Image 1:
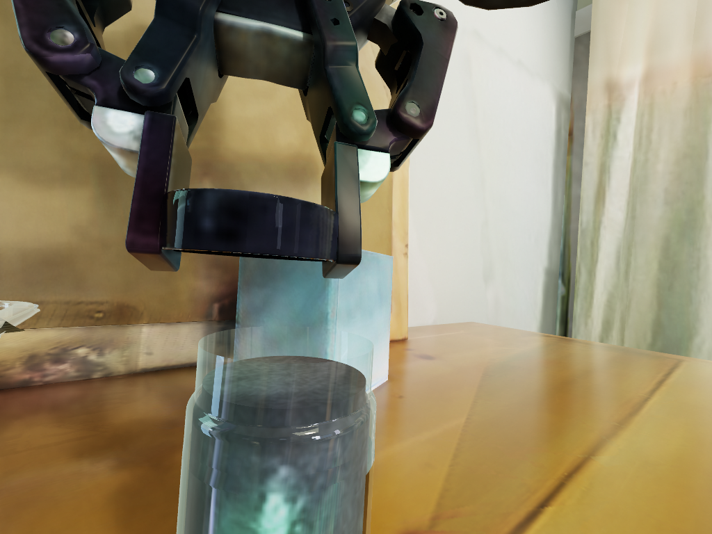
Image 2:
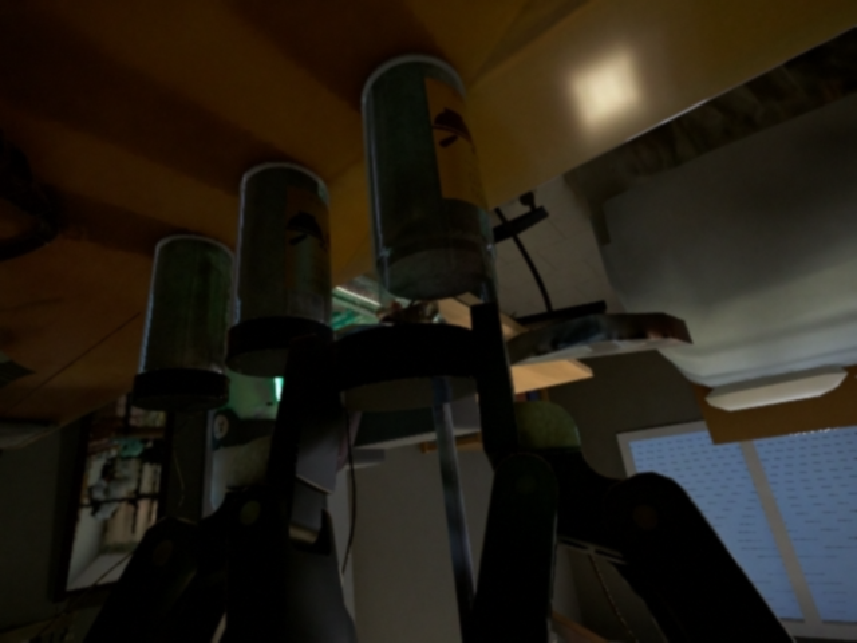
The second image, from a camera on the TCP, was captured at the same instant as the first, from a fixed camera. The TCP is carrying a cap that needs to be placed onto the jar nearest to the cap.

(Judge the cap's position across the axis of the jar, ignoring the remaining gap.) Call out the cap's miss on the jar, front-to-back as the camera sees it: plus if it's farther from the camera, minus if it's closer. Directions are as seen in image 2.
-12.1 mm
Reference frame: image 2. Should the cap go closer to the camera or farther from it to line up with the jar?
Farther
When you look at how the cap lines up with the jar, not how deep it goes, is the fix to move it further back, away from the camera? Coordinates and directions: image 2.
Yes
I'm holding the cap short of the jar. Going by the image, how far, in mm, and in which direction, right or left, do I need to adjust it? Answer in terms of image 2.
12.5 mm, right
